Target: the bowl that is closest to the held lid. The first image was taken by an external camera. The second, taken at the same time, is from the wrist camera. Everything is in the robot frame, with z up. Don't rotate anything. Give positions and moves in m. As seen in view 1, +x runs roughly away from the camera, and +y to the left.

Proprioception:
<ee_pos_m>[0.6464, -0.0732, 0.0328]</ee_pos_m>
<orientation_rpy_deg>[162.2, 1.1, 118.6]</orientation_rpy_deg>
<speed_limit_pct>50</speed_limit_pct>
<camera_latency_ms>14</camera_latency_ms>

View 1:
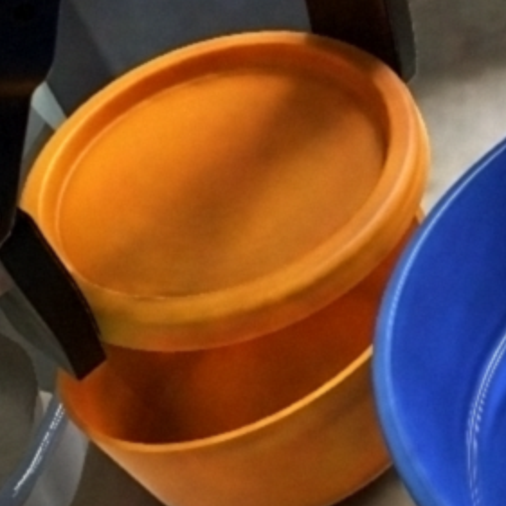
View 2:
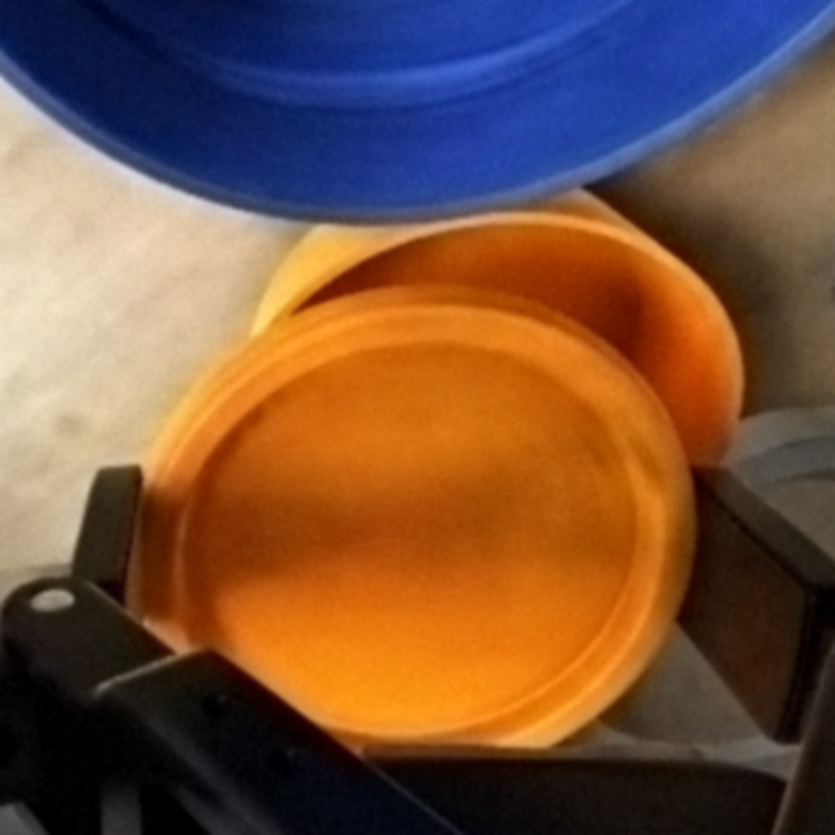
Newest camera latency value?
14 ms
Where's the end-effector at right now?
[0.6464, -0.0732, 0.0328]
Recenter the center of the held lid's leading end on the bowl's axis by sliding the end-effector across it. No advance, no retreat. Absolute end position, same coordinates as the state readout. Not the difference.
[0.6340, -0.0668, 0.0328]
